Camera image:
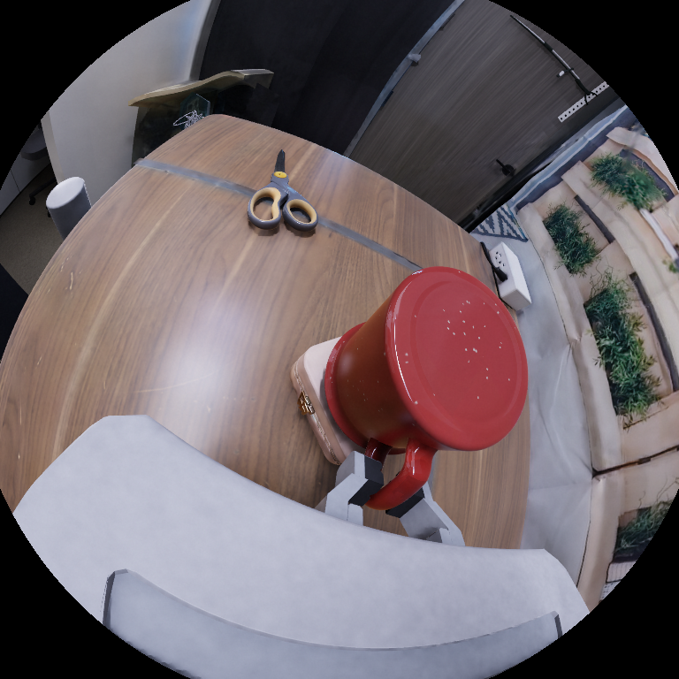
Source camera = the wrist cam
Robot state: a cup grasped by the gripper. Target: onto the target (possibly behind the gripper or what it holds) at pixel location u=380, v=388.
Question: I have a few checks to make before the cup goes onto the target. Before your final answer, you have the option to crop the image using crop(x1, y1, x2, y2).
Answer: crop(170, 210, 570, 610)
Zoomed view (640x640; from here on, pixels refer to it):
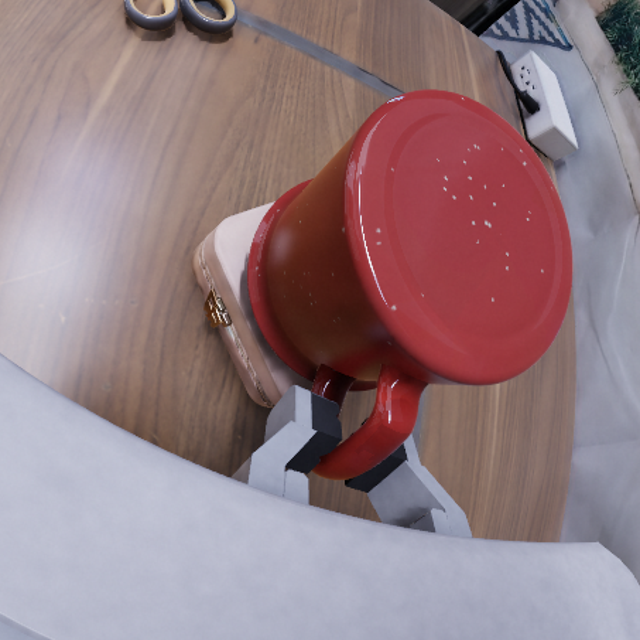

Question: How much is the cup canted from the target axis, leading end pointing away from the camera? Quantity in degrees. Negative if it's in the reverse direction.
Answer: 10

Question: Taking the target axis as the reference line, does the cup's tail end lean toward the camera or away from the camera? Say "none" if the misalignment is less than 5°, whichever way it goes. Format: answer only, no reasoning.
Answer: Toward

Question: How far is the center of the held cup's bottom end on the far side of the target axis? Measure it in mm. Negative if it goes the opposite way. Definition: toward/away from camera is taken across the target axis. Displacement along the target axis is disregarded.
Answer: -9.0

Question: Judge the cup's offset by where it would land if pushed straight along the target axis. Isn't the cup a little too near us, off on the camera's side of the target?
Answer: Yes

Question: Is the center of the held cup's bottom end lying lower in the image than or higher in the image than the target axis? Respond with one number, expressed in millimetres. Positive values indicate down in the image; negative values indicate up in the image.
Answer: 0.5

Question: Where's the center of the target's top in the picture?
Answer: [336, 284]

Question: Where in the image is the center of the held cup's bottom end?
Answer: [355, 279]

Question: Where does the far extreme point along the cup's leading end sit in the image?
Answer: [435, 249]

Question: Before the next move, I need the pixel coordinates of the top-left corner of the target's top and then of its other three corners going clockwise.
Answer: [220, 230], [359, 181], [425, 324], [303, 411]

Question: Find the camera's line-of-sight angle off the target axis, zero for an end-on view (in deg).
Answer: 35°

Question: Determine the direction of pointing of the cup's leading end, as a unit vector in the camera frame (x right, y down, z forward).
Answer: [-0.26, 0.33, 0.91]

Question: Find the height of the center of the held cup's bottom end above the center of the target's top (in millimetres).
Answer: 26.8 mm

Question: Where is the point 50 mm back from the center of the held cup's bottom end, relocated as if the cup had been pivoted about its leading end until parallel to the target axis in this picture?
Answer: [443, 247]

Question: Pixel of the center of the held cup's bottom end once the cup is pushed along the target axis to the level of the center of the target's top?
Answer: [322, 290]
